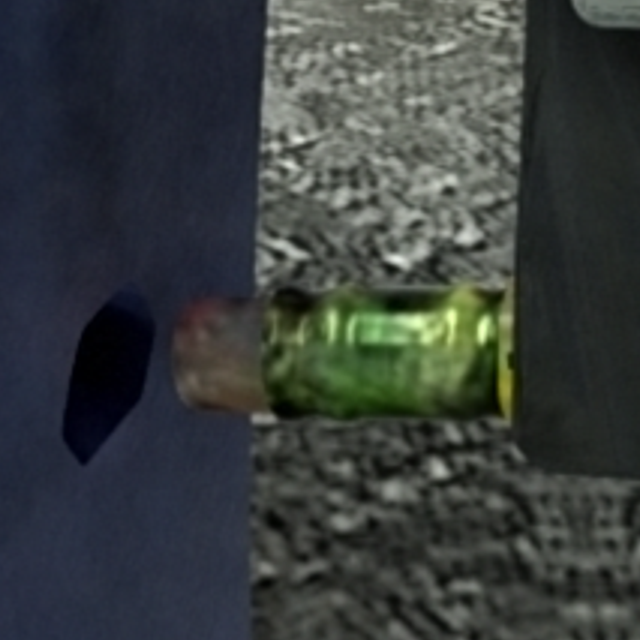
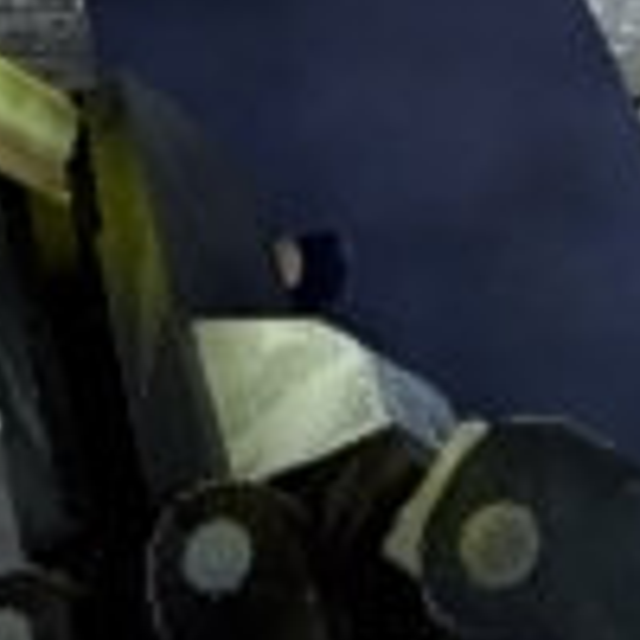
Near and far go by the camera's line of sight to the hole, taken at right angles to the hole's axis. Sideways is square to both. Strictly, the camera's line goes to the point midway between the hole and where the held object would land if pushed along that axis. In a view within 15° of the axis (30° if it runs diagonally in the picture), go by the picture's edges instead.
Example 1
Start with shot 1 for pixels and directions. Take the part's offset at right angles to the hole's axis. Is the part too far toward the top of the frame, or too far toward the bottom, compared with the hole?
Too far toward the top

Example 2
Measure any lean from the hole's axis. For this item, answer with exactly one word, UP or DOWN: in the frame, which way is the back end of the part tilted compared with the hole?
UP

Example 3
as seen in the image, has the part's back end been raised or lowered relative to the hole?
it's been raised.

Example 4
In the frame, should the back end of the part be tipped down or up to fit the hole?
down
